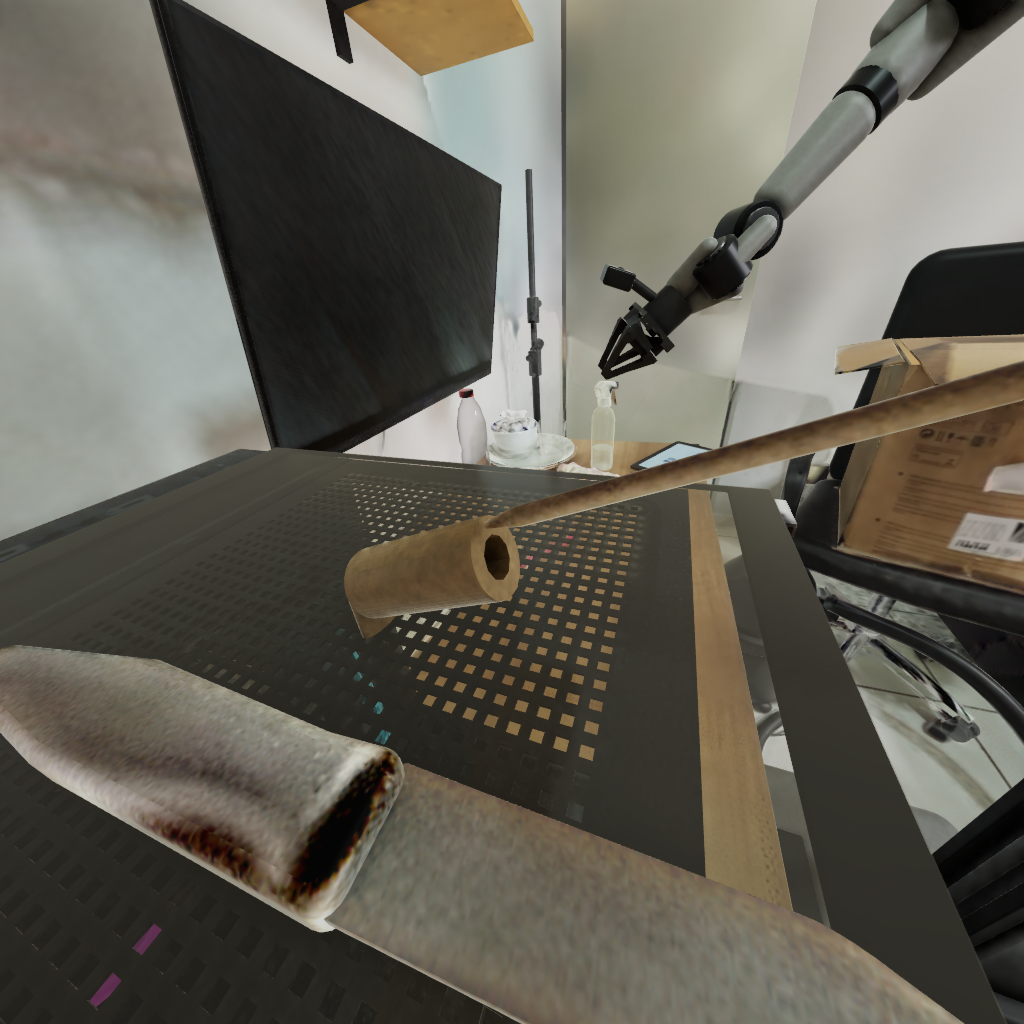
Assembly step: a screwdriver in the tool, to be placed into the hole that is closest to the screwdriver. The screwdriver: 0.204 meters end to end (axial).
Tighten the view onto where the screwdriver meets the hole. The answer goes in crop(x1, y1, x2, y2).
crop(400, 440, 570, 610)
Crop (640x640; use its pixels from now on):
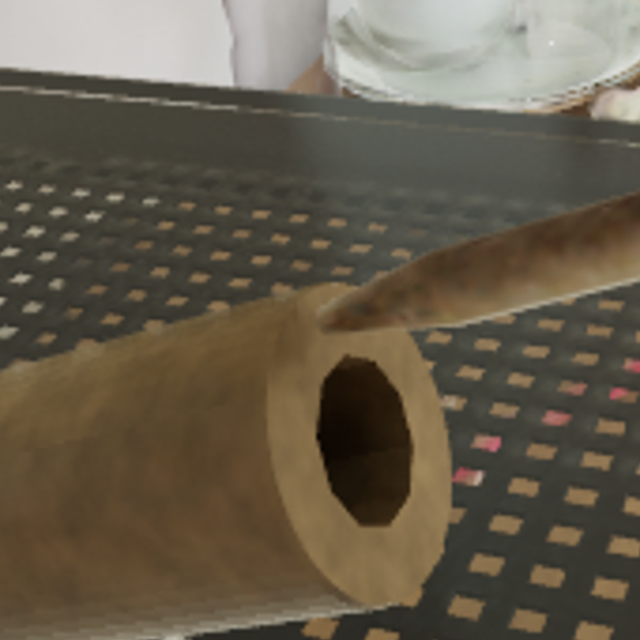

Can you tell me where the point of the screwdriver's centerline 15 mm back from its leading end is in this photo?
(565, 257)

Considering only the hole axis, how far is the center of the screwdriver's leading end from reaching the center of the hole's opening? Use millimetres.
1.7 mm

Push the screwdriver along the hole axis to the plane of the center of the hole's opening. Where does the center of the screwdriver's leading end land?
(300, 327)

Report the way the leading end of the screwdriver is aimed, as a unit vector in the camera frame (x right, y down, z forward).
[-0.84, 0.23, 0.50]

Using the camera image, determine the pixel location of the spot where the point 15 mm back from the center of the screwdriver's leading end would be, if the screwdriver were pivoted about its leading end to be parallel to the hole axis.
(567, 257)

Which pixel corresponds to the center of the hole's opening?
(367, 440)

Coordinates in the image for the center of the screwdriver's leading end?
(324, 320)

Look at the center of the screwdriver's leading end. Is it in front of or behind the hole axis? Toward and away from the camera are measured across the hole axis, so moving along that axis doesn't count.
in front

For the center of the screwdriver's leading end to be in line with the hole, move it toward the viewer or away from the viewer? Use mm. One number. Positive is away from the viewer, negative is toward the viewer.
4.1
